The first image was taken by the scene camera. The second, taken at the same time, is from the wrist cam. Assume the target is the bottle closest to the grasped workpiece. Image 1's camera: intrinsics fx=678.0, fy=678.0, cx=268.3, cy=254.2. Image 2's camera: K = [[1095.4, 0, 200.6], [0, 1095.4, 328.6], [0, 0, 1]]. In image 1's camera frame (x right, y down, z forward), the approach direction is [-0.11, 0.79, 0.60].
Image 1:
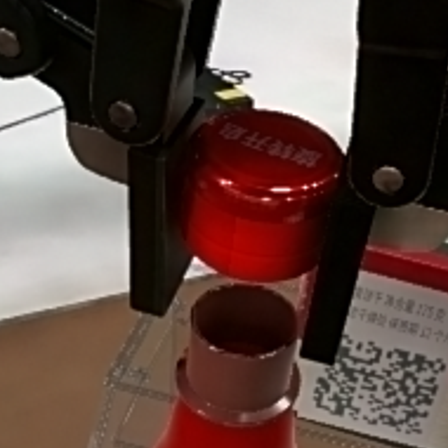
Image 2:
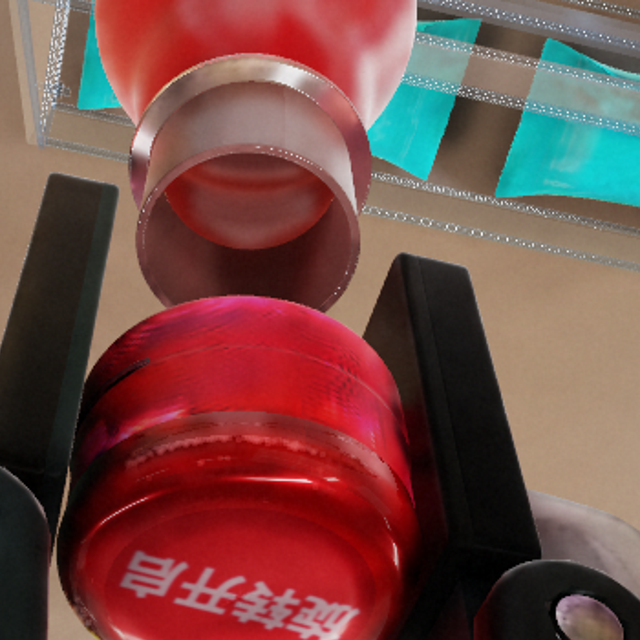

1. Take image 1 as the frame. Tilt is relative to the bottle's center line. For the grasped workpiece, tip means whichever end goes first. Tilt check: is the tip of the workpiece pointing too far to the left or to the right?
left

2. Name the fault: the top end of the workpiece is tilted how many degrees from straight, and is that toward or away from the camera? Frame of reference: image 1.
5 degrees toward the camera

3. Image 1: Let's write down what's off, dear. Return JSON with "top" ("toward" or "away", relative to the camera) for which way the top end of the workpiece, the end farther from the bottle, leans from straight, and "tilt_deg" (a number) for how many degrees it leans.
{"top": "toward", "tilt_deg": 5}

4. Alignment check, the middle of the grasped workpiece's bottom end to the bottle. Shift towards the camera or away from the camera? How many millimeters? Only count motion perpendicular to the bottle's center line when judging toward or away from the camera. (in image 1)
3 mm away

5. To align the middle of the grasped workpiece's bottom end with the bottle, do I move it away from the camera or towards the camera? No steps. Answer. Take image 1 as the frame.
Away

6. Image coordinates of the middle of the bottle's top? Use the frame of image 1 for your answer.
[245, 317]

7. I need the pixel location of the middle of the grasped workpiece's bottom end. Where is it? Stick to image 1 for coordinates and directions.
[255, 231]

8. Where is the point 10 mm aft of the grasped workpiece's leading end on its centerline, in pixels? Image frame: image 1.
[262, 188]

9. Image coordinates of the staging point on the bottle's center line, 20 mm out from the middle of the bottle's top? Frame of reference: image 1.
[254, 242]

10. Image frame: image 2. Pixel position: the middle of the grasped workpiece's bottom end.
[239, 419]

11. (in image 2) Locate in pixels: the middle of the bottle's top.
[247, 248]

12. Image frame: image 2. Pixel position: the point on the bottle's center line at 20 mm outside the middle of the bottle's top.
[243, 358]

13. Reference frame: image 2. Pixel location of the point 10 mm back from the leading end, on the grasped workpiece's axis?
[239, 505]

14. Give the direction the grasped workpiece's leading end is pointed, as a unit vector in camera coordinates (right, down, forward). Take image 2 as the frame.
[0.03, -0.63, 0.78]

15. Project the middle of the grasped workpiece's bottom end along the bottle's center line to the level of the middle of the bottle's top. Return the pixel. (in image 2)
[244, 273]

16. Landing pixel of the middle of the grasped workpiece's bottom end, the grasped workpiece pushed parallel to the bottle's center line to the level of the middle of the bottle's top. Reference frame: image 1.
[244, 327]

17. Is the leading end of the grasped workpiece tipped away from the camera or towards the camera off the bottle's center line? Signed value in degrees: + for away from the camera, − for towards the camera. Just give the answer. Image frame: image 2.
-5

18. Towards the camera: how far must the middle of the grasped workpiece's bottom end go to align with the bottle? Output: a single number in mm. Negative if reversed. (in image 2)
3

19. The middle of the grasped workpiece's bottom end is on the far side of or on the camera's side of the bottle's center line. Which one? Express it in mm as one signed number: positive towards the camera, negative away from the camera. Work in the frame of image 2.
-3
